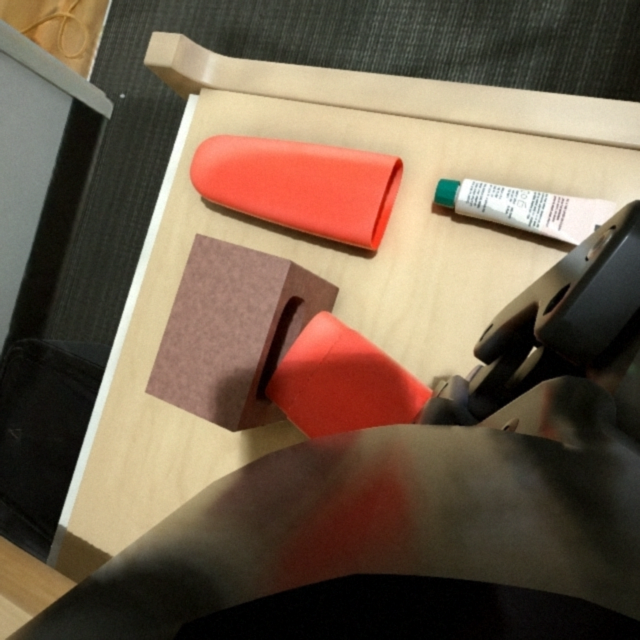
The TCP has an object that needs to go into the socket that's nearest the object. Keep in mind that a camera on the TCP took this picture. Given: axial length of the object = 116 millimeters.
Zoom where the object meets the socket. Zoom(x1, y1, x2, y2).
zoom(180, 210, 450, 480)
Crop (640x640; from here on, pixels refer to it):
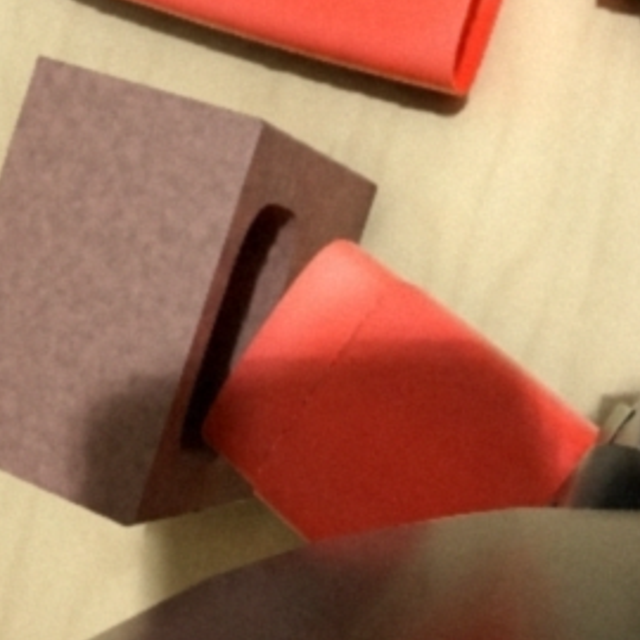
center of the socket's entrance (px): (240,335)
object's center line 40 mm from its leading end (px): (464,496)
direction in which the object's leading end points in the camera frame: [-0.72, -0.56, 0.41]
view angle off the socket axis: 66°
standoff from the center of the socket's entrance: 0.68 cm
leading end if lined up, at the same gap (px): (276,348)
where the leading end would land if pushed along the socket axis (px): (244,327)
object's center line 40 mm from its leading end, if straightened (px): (507,422)

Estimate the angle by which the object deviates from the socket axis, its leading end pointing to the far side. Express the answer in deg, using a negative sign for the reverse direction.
3

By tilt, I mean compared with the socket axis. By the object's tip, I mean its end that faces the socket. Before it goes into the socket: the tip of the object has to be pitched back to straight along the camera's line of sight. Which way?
Toward the lens

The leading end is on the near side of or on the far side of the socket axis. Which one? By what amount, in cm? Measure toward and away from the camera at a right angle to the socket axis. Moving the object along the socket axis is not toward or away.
far side, 0.03 cm

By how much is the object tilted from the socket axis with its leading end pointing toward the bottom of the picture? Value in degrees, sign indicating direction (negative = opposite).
-19
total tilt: 19°
